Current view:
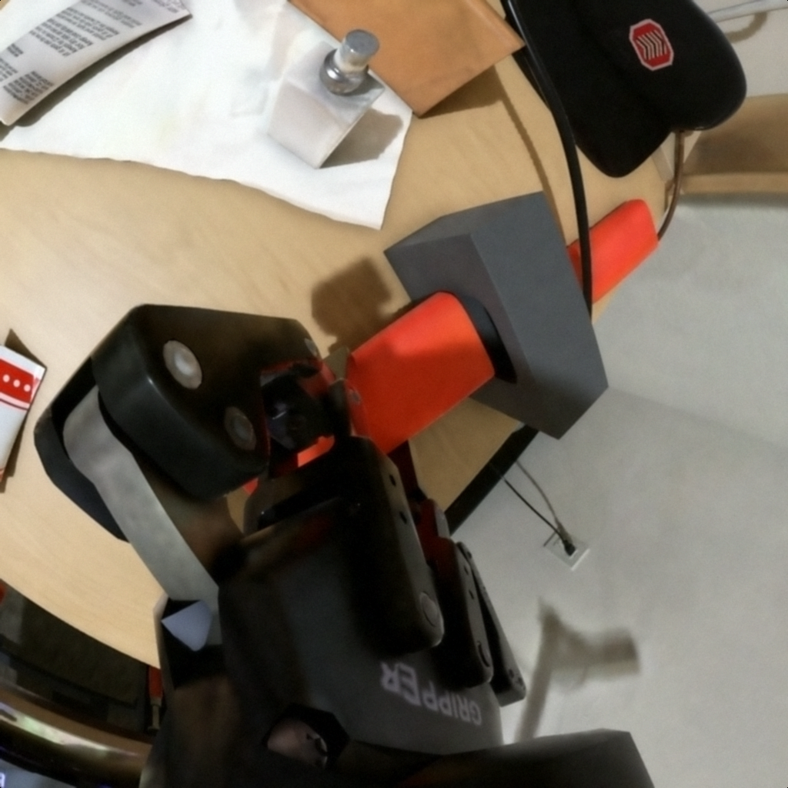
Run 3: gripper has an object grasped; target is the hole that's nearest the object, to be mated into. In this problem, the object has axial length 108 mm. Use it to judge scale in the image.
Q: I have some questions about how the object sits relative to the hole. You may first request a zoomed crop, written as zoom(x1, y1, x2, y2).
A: zoom(180, 190, 560, 570)
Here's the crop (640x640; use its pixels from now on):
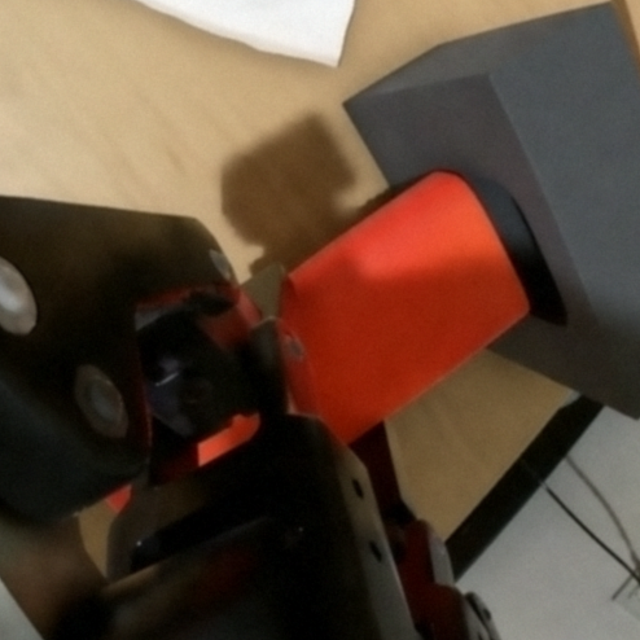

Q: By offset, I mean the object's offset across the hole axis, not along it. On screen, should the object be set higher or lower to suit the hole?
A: lower

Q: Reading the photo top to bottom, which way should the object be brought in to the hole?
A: Toward the bottom

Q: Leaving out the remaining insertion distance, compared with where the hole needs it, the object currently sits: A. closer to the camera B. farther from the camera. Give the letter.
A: B

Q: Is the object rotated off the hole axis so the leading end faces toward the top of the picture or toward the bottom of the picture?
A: down

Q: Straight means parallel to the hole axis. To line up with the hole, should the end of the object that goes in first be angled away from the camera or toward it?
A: away

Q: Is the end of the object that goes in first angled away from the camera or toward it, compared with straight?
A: toward

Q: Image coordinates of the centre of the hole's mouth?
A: (516, 253)

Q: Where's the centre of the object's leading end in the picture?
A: (483, 242)

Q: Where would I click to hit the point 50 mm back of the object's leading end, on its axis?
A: (316, 365)

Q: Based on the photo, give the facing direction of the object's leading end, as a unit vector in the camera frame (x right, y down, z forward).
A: [0.80, -0.59, 0.11]

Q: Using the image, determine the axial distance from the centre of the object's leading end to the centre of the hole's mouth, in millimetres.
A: 3 mm

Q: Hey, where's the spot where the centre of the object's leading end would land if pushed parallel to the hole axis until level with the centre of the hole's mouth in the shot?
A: (491, 236)

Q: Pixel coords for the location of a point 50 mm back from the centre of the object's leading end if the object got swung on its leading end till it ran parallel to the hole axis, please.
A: (320, 369)

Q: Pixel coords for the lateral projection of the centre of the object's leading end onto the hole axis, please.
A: (508, 259)
